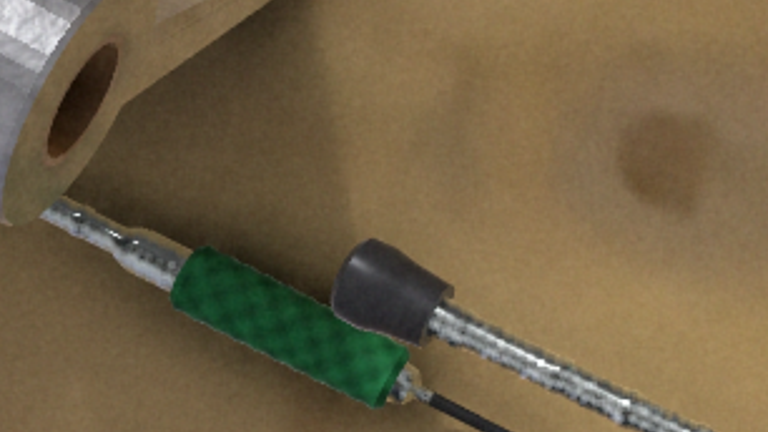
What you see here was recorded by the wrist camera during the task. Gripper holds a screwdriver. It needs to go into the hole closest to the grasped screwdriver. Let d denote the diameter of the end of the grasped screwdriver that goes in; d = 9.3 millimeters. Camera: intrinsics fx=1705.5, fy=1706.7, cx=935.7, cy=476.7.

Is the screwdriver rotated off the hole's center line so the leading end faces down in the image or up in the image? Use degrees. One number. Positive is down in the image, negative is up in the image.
2
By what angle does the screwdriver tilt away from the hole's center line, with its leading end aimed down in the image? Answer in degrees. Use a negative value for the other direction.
2
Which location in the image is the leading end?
[349, 273]
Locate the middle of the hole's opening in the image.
[83, 100]
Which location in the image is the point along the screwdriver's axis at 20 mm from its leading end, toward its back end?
[524, 358]
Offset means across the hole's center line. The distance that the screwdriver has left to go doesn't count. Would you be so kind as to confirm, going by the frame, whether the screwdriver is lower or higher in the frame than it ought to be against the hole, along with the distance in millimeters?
Lower, 2.9 mm
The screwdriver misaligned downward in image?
Yes
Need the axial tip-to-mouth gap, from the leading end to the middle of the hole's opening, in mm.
27.3 mm
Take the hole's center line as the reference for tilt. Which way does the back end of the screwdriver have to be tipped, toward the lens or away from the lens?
Away from the lens
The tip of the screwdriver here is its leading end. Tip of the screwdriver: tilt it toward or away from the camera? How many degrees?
Toward, 11°
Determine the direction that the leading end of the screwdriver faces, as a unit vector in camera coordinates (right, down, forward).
[-0.90, -0.44, -0.06]
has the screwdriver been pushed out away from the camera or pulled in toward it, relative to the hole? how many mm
pushed out away from the camera, 10.2 mm
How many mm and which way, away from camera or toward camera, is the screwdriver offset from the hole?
10.2 mm away from the camera.
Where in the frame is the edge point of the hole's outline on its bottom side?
[51, 158]
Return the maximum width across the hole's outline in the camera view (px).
130 px
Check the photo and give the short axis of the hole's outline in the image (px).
36 px
